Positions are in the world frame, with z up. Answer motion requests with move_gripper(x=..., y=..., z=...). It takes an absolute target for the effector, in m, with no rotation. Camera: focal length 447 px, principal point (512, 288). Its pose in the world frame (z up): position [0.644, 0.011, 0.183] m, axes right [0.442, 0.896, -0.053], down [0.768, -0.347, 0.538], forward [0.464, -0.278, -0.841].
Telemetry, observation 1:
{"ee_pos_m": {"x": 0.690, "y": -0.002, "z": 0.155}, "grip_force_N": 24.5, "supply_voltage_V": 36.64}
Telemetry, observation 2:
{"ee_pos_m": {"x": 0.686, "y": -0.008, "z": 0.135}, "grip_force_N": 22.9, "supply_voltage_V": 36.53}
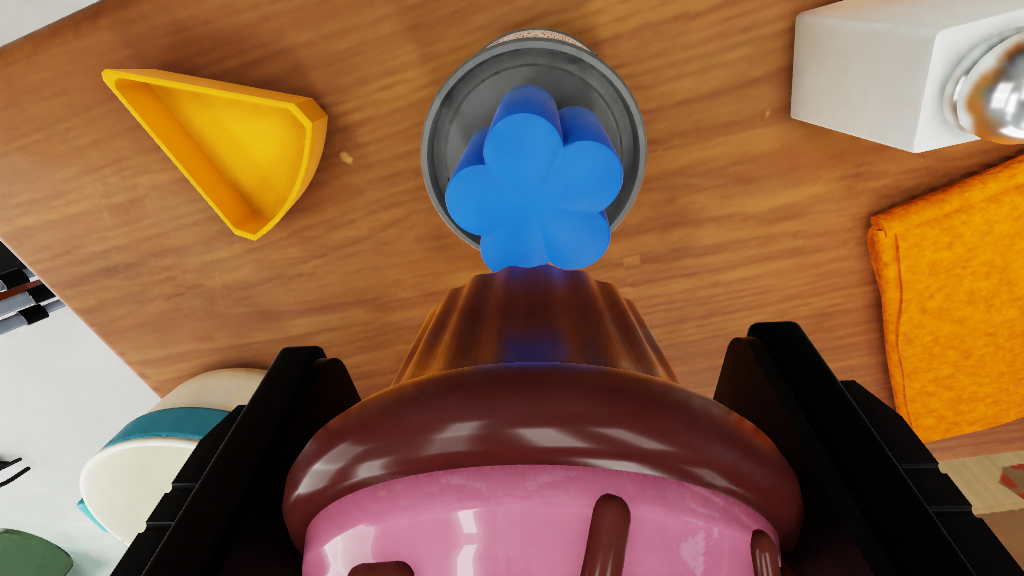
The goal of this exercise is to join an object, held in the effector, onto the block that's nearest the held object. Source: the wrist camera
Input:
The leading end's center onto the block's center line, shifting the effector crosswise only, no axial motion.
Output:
move_gripper(x=0.680, y=-0.005, z=0.135)

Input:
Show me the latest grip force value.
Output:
22.9 N
